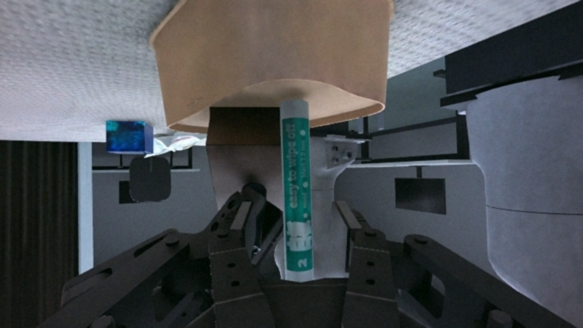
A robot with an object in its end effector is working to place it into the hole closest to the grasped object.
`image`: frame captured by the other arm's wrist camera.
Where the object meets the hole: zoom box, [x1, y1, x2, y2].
[210, 150, 310, 250]
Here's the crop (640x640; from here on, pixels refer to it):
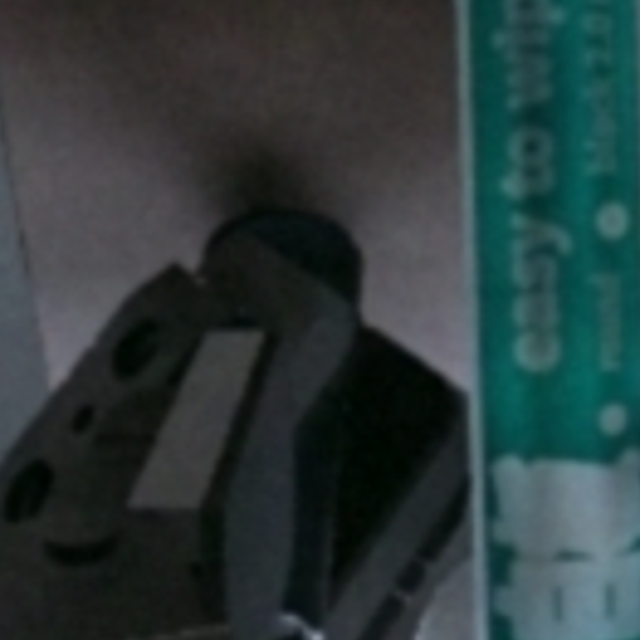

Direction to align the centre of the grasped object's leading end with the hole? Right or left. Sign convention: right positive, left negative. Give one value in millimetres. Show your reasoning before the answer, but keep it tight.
Leading end at (291, 257), hole at (280, 257)
Gap along the axis ≈ 1.6 mm
Pushed straight in, it lands at (291, 246)
Its miss has a component of 11.7 px right
Scale that way ≈ 9.11 px/mm
Offset = 11.7 / 9.11 = 1.3 mm
=> -1.3

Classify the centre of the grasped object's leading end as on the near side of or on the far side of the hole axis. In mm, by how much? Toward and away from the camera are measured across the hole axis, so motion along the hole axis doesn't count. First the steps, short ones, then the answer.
Leading end at (291, 257), hole at (280, 257)
Gap along the axis ≈ 1.6 mm
Pushed straight in, it lands at (291, 246)
Its miss has a component of 11.1 px to the near side
Scale that way ≈ 5.51 px/mm
Offset = 11.1 / 5.51 = 2.0 mm
=> 2.0 mm to the near side

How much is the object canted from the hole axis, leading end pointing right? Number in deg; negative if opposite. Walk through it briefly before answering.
Leading end at (291, 257)
10 mm back along its center line: (283, 334)
If it were straight, that would be at (292, 333)
The difference has a component of 9.6 px left
At about 9.52 px/mm, that's 9.6 / 9.52 = 1.0 mm
Its rear end leans asin(1.0 / 10) = 6° that way, so its leading end points right
=> 6

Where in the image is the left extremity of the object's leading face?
(218, 253)

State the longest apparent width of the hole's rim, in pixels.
157

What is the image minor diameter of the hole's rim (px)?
94

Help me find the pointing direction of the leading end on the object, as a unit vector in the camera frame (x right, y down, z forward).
[0.01, -0.74, 0.67]
